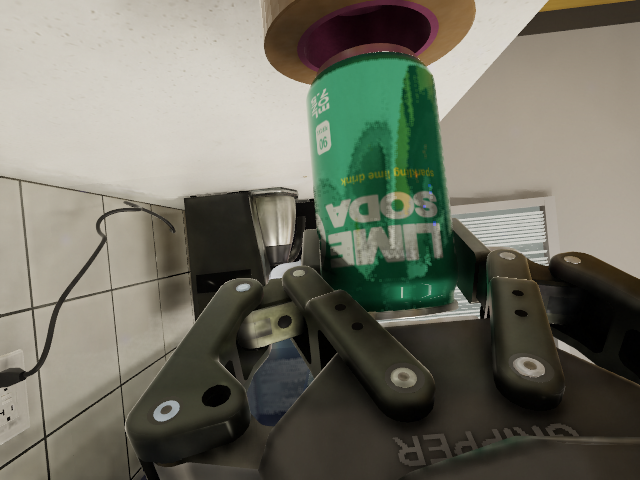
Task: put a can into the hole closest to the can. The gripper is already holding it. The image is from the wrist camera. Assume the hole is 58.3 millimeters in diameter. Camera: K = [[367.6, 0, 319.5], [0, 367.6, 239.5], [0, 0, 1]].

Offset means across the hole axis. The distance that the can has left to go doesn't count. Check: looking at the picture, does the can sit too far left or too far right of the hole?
Too far left
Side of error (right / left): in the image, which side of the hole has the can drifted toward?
Left
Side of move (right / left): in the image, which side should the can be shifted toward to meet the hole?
Right
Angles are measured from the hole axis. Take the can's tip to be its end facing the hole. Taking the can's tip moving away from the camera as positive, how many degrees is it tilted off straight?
6°
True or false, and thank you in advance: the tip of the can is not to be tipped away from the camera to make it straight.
True
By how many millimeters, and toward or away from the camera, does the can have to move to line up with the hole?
5.6 mm away from the camera.
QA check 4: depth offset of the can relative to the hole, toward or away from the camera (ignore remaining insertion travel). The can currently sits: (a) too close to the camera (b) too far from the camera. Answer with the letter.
a
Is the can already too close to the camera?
Yes
